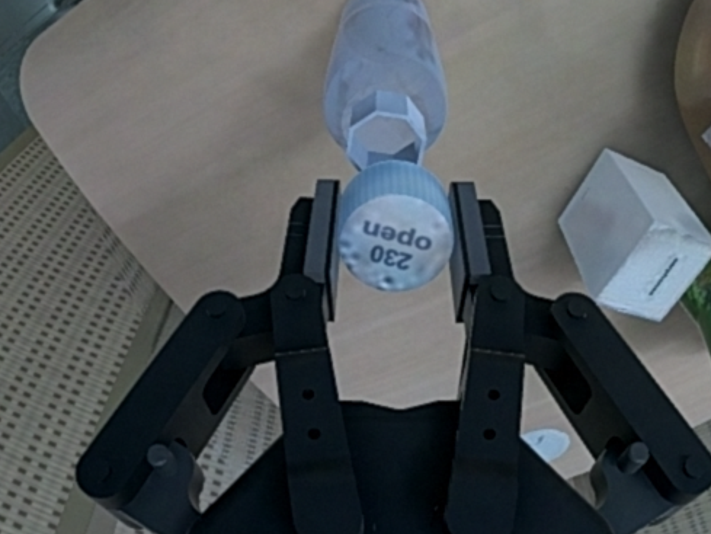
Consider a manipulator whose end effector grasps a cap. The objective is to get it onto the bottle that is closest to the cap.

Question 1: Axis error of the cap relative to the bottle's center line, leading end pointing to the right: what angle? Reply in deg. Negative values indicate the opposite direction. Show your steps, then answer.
Leading end at (394, 209)
20 mm back along its center line: (395, 241)
If it were straight, that would be at (395, 248)
The difference has a component of 0.5 px to the right
At about 3.57 px/mm, that's 0.5 / 3.57 = 0.1 mm
Its rear end leans asin(0.1 / 20) = 0° that way
Final answer: 0
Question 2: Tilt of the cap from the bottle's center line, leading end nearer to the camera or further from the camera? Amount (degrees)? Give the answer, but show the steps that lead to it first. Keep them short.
If it were straight, the cap would be seen about 34° from end-on
It's seen about 27° from end-on
Its rear end leans 34 - 27 = 7° nearer to the camera, so its leading end points further from the camera
Final answer: Further, 7°
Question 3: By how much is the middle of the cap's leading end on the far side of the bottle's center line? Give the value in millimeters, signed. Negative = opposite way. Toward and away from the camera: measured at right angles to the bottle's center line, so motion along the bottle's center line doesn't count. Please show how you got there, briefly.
Leading end at (394, 209), bottle at (385, 147)
Gap along the axis ≈ 26.8 mm
Pushed straight on, it lands at (392, 167)
Its miss has a component of 19.4 px further from the camera
Scale that way ≈ 2.53 px/mm
Offset = 19.4 / 2.53 = 7.7 mm
Final answer: 7.7
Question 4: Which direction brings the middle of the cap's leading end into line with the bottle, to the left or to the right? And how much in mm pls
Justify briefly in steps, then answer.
Leading end at (394, 209), bottle at (385, 147)
Gap along the axis ≈ 26.8 mm
Pushed straight on, it lands at (392, 167)
Its miss has a component of 6.9 px to the right
Scale that way ≈ 2.88 px/mm
Offset = 6.9 / 2.88 = 2.4 mm
Final answer: Left, 2.4 mm
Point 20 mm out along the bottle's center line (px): (385, 177)
